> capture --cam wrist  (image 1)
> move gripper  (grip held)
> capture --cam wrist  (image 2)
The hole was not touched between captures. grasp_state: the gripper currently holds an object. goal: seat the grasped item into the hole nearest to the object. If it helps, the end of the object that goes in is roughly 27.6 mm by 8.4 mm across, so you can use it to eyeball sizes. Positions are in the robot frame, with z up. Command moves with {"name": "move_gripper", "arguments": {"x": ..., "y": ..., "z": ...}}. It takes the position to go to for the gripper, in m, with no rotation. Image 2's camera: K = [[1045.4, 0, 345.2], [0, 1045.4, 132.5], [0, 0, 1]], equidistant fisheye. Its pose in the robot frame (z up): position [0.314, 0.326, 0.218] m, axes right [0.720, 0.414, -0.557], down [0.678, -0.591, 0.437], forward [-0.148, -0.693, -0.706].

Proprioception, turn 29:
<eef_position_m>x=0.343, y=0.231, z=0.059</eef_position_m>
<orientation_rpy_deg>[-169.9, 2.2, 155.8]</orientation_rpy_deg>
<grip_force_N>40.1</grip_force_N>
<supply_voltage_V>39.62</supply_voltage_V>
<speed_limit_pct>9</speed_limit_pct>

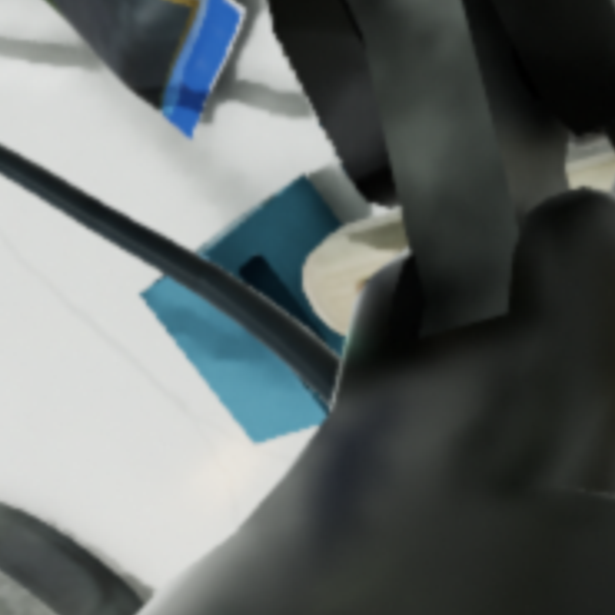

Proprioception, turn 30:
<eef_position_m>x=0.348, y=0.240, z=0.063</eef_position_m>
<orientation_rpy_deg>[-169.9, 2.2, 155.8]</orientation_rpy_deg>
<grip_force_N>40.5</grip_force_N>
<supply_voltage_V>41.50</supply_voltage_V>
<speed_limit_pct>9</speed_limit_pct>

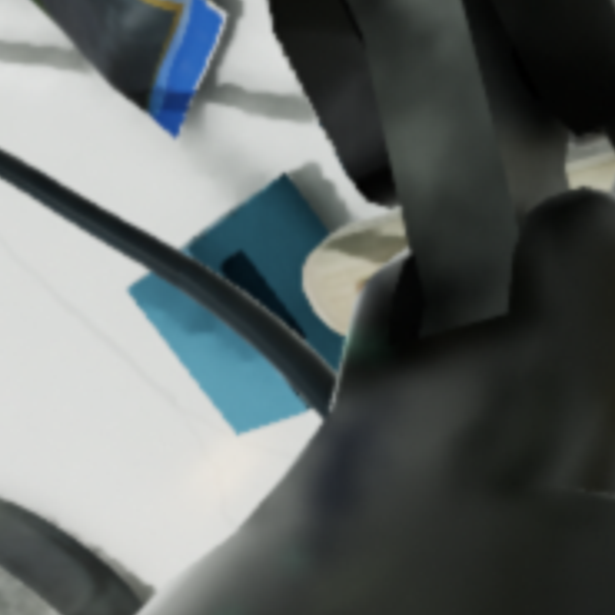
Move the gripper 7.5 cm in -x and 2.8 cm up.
{"name": "move_gripper", "arguments": {"x": 0.273, "y": 0.240, "z": 0.091}}
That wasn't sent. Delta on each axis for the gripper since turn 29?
x=0.005, y=0.009, z=0.004
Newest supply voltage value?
41.50 V
